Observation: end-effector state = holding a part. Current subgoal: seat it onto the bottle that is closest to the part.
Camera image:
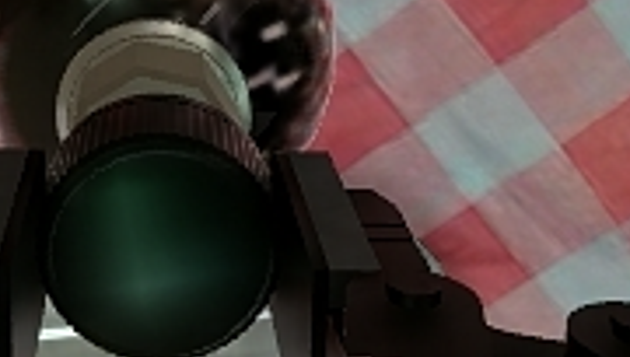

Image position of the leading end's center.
(157, 200)

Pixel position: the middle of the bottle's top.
(153, 152)

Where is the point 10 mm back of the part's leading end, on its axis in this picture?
(158, 230)

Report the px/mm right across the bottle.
7.4

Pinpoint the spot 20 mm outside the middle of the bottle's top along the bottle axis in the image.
(153, 211)

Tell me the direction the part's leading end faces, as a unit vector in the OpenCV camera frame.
[0.05, -0.20, 0.98]

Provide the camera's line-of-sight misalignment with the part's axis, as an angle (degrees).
22

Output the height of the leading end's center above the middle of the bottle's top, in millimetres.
6.4

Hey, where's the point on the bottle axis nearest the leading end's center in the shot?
(153, 169)

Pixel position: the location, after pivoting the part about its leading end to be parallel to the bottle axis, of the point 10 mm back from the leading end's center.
(158, 232)

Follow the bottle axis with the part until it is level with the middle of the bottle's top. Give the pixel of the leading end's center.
(157, 181)

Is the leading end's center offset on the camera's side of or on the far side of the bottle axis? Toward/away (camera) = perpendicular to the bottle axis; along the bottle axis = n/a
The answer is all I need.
Far side
